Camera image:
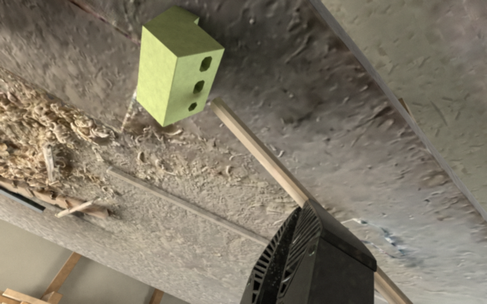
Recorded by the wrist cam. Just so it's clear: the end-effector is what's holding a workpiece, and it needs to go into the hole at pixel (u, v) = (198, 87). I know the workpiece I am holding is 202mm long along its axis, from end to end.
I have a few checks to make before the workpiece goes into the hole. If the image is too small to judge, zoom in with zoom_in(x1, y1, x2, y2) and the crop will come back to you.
zoom_in(170, 40, 270, 140)
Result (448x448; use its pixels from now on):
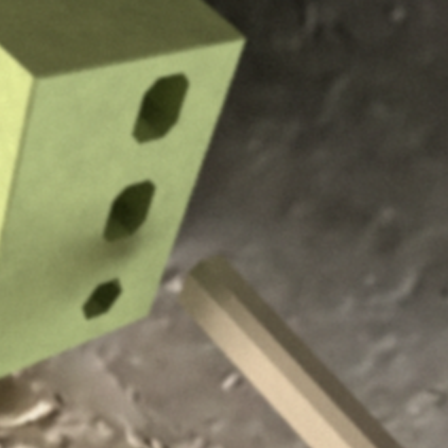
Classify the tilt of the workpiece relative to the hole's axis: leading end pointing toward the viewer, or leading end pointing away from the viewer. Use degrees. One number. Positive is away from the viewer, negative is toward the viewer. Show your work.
Leading end at (201, 280)
30 mm back along its center line: (318, 406)
If it were straight, that would be at (328, 398)
The difference has a component of 2.1 px toward the viewer
At about 1.7 px/mm, that's 2.1 / 1.7 = 1.2 mm
Its rear end leans asin(1.2 / 30) = 2° that way, so its leading end points away from the viewer
=> 2
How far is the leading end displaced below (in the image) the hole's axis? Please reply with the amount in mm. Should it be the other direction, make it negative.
0.3
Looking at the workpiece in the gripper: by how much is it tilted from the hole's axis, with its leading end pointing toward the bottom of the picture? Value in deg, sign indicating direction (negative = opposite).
-4
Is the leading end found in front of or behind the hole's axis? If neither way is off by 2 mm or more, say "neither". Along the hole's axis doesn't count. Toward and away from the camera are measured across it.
behind
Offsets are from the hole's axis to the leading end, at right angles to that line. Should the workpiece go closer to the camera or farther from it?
Closer
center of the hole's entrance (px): (129, 211)
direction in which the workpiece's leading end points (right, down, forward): [-0.65, -0.72, 0.24]
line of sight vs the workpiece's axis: 63°
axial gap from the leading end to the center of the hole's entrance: 13.1 mm
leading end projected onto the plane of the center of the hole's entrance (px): (148, 231)
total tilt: 5°
